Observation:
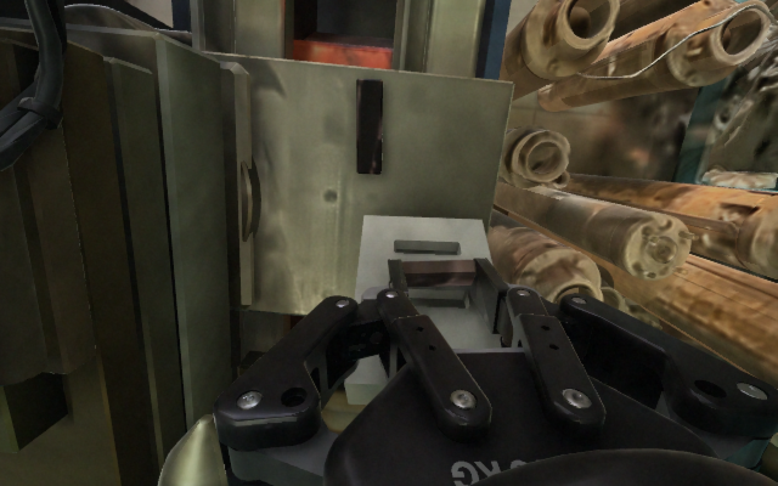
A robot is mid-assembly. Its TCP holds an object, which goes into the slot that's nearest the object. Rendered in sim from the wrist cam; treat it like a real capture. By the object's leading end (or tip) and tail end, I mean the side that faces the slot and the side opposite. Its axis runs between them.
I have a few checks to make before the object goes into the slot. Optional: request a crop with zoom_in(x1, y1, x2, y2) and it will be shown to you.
zoom_in(370, 200, 520, 350)
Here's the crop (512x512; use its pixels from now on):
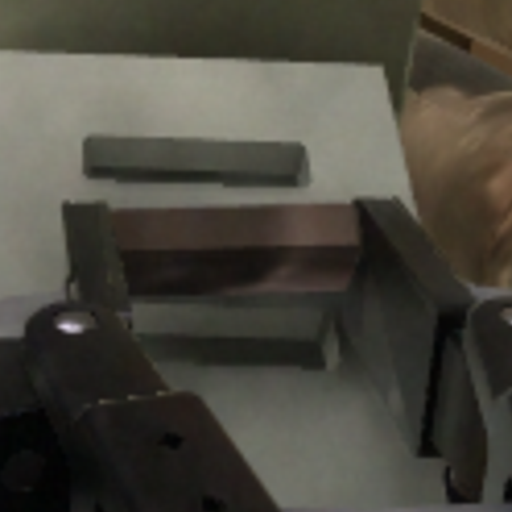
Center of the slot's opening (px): (207, 334)
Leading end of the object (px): (224, 271)
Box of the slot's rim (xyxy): [77, 300, 341, 369]
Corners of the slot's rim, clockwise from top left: (79, 300), (332, 310), (341, 369), (77, 359)
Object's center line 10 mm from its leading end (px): (232, 241)
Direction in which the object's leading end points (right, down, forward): [-0.01, 0.54, 0.84]
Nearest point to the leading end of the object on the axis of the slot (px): (212, 313)
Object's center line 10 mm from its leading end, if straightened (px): (232, 231)
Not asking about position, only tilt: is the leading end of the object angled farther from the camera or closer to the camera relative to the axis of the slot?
Farther
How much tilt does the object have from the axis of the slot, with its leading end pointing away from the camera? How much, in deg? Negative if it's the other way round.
10
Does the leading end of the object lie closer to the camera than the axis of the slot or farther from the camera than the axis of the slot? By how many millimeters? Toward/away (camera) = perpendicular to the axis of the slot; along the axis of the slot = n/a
8.2 mm farther
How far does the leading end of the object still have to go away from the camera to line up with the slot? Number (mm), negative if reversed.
-8.2
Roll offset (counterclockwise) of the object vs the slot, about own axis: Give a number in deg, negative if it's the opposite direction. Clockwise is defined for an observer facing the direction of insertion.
4
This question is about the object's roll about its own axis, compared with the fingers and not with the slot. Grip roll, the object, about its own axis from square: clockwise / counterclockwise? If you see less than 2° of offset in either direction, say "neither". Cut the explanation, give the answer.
neither
